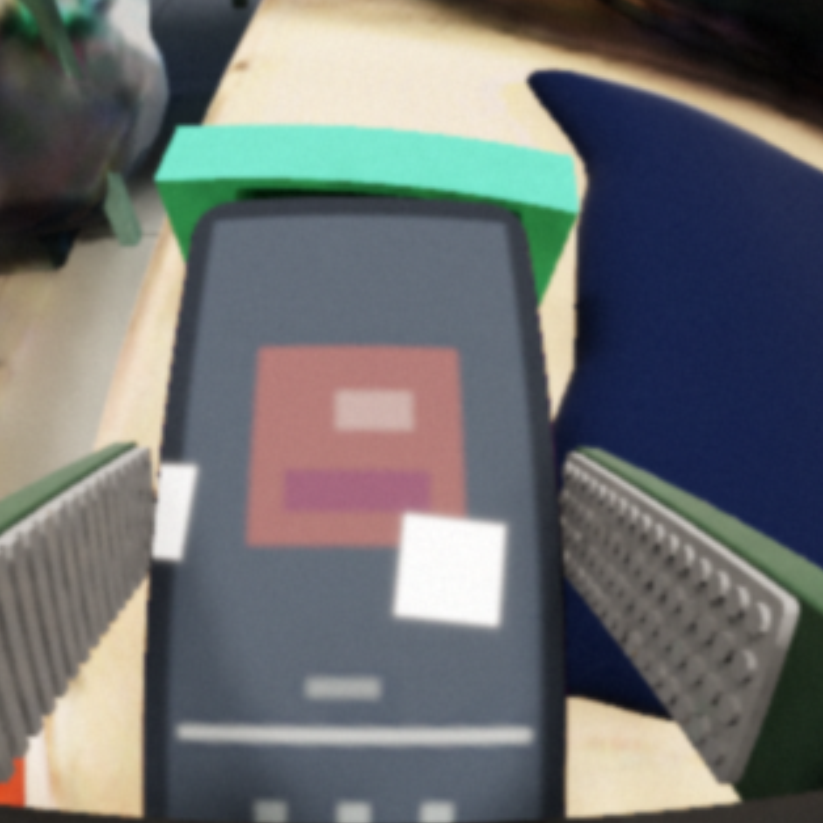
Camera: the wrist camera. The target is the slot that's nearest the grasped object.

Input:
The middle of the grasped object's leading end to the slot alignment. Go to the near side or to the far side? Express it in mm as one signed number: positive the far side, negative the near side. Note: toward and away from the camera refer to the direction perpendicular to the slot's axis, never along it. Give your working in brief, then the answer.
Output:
Leading end at x=359, y=204, slot at x=377, y=210
Gap along the axis ≈ 24.2 mm
Pushed straight in, it lands at x=370, y=143
Its miss has a component of 65.1 px to the near side
Scale that way ≈ 2.6 px/mm
Offset = 65.1 / 2.6 = 25.0 mm
Answer: 25.0
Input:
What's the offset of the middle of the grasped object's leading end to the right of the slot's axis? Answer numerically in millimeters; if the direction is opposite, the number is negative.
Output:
-4.5
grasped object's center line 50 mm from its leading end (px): x=358, y=385
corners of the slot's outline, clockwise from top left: x=233, y=188, x=524, y=212, x=514, y=244, x=240, y=220
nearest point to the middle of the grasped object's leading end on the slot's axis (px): x=368, y=272
